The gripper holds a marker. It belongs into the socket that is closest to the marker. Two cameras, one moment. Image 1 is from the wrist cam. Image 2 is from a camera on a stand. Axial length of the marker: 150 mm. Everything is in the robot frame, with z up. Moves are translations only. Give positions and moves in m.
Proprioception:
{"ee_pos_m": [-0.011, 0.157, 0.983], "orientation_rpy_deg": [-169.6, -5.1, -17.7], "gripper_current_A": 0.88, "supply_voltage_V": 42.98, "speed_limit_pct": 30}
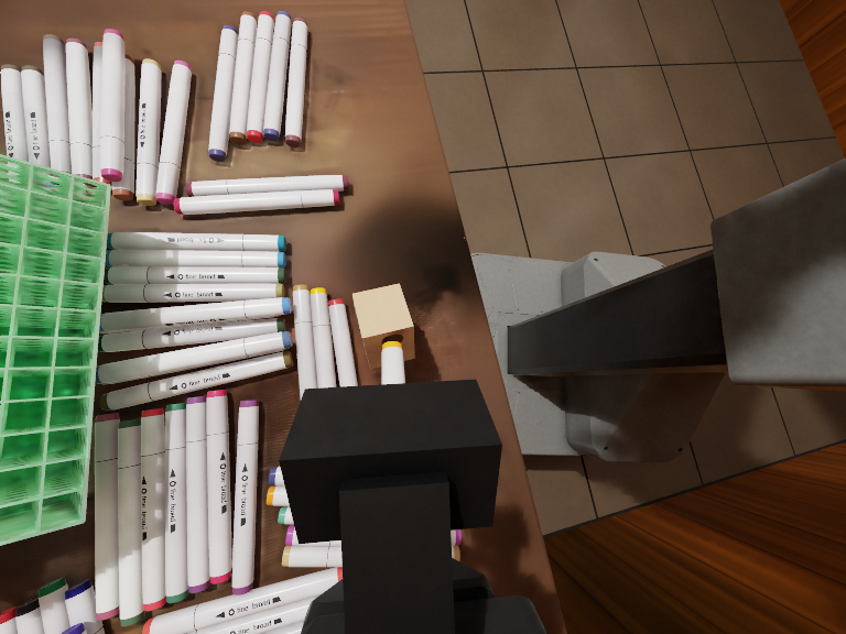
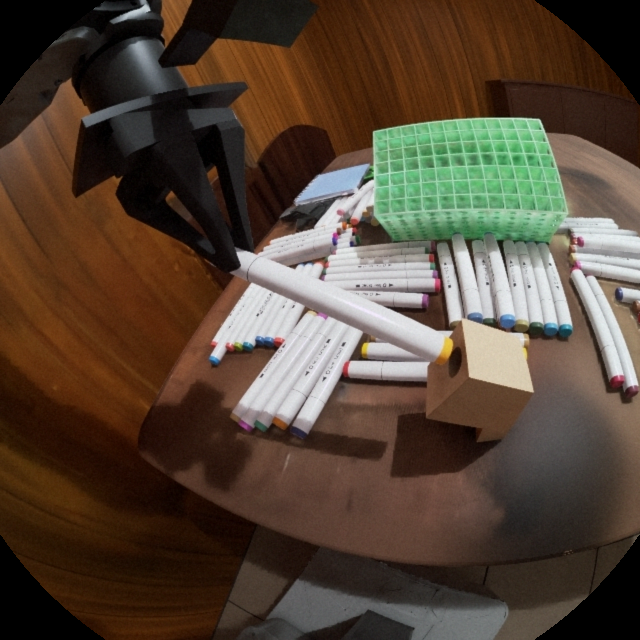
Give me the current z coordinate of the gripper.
0.983
